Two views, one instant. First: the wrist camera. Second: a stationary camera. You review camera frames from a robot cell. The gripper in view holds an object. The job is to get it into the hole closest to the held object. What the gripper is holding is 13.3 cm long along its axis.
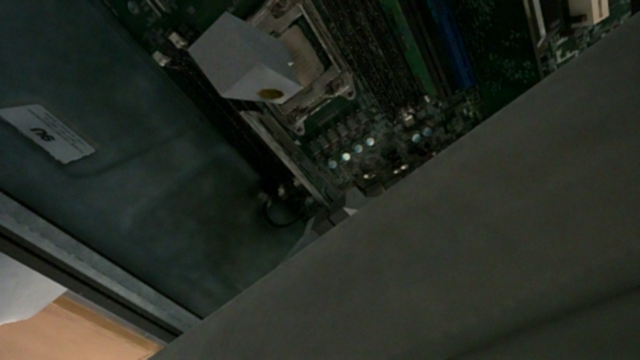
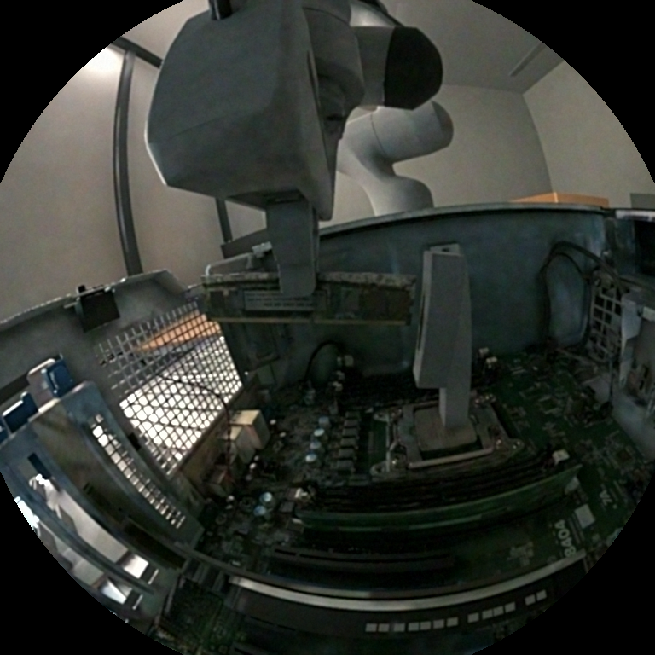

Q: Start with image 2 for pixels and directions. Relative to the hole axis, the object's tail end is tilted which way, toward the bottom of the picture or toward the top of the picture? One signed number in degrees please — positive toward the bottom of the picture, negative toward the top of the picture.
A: 0.1

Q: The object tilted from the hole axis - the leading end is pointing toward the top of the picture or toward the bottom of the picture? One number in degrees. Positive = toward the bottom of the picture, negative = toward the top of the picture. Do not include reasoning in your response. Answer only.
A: -0.1

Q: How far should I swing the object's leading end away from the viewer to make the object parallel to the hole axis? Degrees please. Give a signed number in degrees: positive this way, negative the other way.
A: -7.5

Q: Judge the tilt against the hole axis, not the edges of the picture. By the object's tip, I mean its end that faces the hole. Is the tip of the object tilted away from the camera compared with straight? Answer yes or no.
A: yes

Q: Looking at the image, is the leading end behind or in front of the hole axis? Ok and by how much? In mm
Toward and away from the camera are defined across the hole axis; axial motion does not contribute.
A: 6.1 mm behind
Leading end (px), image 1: [255, 112]
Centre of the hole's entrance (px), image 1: [272, 94]
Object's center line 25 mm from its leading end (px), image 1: [289, 150]
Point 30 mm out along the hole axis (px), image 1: [305, 141]
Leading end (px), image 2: [413, 301]
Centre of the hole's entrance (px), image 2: [421, 324]
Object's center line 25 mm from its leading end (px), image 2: [372, 299]
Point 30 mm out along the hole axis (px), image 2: [370, 322]
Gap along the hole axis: 4.3 mm
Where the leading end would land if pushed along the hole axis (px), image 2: [420, 301]
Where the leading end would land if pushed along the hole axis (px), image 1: [250, 105]
